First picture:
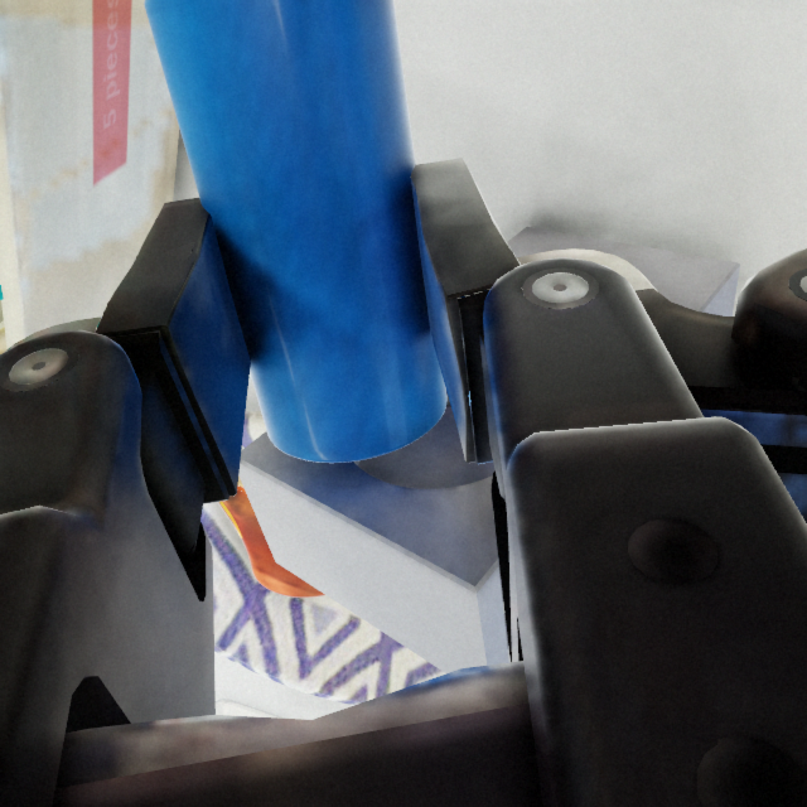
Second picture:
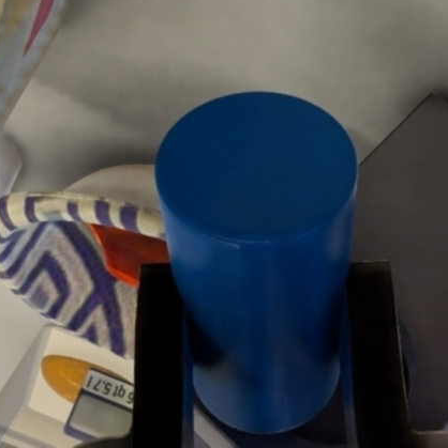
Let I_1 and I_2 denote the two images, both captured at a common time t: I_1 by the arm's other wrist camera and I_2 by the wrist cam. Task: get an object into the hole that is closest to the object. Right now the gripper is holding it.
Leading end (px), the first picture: (357, 413)
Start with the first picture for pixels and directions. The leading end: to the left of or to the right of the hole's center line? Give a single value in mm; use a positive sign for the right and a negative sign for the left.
-13
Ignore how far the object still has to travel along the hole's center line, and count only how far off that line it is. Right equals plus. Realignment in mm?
13 mm
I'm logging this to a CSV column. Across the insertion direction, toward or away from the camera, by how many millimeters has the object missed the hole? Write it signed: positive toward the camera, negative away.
2
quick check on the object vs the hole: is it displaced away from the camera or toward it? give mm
toward the camera, 2 mm
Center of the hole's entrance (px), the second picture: (331, 358)
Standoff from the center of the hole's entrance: 6 mm
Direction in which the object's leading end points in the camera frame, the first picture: [0.15, 0.86, 0.48]
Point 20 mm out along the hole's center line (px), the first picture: (424, 314)
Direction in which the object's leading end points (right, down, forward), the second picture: [0.04, 0.69, 0.73]
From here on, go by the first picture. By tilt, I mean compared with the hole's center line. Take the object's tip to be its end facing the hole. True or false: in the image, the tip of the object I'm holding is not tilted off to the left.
False
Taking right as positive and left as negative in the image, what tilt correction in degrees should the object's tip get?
1.6°
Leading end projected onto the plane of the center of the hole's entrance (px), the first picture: (364, 439)
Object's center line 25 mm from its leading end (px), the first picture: (326, 263)
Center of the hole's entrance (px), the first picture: (441, 416)
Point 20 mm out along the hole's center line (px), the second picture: (334, 320)
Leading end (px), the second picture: (265, 363)
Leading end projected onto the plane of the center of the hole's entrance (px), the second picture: (266, 372)
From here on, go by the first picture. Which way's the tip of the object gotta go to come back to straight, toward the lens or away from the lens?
Away
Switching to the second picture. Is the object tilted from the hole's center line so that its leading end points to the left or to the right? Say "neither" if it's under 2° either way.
neither
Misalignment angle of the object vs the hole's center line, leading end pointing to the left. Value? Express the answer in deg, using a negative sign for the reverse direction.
0.9
